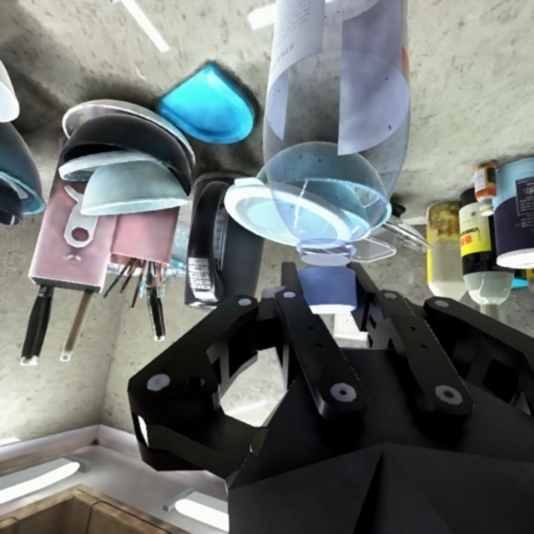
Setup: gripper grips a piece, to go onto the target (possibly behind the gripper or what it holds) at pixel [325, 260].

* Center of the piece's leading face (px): [324, 274]
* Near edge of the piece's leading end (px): [325, 265]
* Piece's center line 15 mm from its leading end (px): [326, 302]
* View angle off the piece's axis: 75°
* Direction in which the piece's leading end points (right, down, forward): [0.00, -0.96, 0.29]
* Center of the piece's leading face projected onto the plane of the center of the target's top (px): [325, 262]
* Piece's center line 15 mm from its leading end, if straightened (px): [323, 302]

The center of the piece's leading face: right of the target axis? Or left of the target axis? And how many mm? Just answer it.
Right, 0.3 mm

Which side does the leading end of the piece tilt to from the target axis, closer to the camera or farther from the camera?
Farther

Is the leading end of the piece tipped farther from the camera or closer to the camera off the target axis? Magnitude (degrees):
Farther, 3°

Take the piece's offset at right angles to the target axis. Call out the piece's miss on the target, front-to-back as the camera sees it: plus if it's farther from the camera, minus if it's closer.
+3.6 mm

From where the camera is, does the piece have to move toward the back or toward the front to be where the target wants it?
front

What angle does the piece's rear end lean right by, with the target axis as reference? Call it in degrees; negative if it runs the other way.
6

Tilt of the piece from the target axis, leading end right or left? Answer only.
Left
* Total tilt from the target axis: 7°
